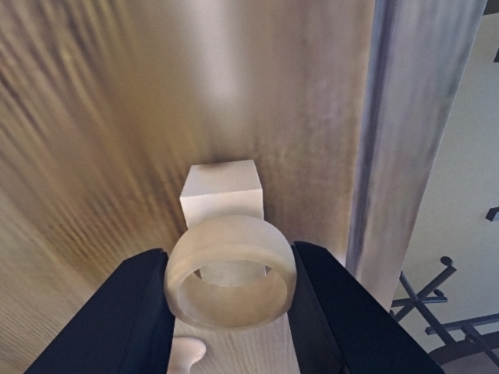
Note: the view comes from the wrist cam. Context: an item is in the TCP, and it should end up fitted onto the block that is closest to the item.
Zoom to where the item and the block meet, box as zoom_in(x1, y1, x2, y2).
zoom_in(120, 114, 380, 374)
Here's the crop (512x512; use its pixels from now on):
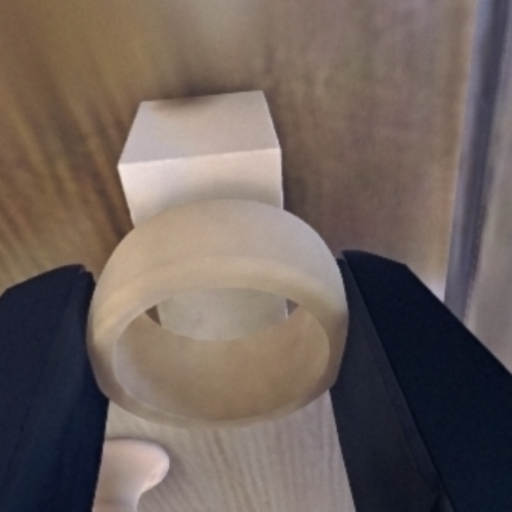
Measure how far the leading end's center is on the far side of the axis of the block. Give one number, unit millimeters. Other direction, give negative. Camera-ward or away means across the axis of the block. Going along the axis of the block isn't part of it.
-8
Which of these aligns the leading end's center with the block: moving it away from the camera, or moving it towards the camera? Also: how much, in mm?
8 mm away
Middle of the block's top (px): [218, 274]
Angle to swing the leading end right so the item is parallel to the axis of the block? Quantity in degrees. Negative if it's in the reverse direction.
-1
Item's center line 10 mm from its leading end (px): [223, 331]
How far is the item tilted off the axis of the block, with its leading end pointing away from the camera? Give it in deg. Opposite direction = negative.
0
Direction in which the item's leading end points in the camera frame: [-0.08, -0.49, 0.87]
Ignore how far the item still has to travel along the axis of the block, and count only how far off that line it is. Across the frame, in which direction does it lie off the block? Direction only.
right
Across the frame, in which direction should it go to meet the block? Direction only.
left
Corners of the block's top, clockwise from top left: [116, 165], [284, 148], [289, 350], [170, 365]
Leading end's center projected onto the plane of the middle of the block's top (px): [221, 246]
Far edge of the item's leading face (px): [224, 352]
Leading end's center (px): [222, 283]
